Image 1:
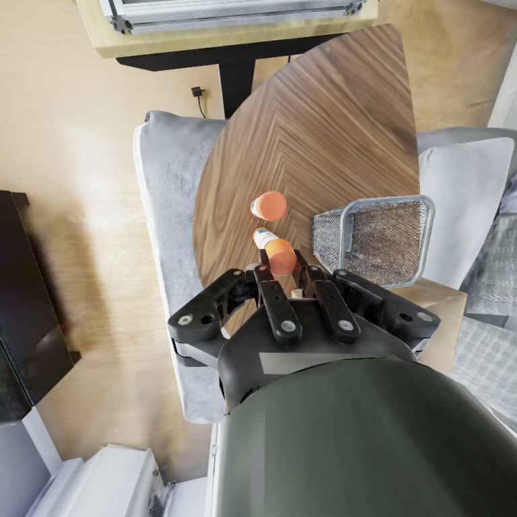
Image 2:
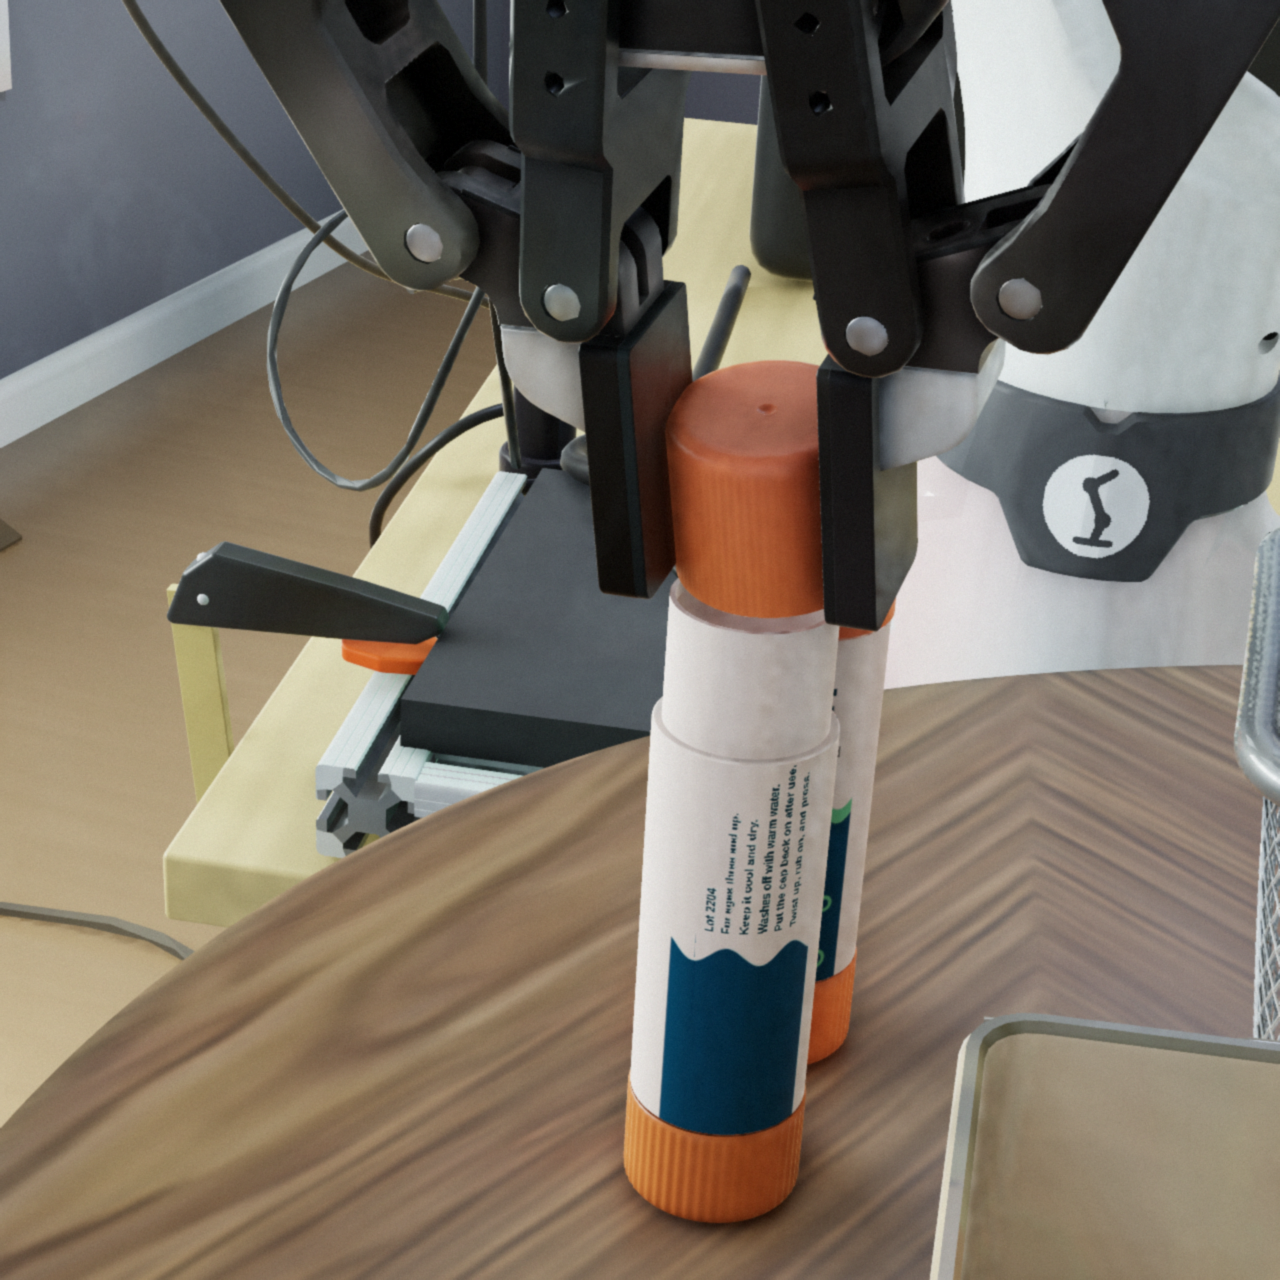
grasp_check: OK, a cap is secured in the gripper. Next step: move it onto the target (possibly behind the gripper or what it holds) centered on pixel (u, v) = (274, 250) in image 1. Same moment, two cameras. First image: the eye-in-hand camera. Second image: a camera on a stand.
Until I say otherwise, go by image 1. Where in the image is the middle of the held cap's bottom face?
(278, 251)
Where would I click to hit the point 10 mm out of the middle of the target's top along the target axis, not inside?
(276, 253)
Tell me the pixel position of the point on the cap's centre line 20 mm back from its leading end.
(281, 261)
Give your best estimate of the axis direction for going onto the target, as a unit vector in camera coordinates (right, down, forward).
[-0.12, -0.27, 0.95]
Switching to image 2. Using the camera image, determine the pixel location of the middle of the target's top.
(755, 596)
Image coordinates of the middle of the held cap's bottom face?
(775, 559)
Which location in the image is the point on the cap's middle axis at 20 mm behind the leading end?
(768, 436)
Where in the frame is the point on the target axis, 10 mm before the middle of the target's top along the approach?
(761, 530)
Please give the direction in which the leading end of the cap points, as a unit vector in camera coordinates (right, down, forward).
[0.08, 0.80, 0.60]
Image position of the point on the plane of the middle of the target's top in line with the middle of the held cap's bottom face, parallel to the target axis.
(772, 597)
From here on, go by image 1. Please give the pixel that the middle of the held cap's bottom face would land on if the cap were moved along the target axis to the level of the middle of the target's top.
(276, 250)
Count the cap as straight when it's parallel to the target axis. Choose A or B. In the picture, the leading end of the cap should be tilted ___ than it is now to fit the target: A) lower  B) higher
A
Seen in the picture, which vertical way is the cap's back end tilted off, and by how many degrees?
Down, 14°
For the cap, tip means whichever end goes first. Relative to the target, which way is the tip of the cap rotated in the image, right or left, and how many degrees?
Right, 3 degrees
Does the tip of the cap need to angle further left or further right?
Further left
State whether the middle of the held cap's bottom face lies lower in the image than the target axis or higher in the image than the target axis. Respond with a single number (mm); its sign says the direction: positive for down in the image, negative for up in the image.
-0.8
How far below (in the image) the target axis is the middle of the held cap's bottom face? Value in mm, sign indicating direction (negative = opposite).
-0.8
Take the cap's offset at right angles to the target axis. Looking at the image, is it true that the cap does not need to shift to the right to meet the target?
Yes
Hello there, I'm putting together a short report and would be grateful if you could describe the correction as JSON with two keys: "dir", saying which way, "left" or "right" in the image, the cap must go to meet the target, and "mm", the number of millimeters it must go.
{"dir": "left", "mm": 2.2}
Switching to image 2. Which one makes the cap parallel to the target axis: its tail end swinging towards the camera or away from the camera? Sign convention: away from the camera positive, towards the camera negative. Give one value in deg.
+12
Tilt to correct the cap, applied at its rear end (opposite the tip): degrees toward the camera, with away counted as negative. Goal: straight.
-12°
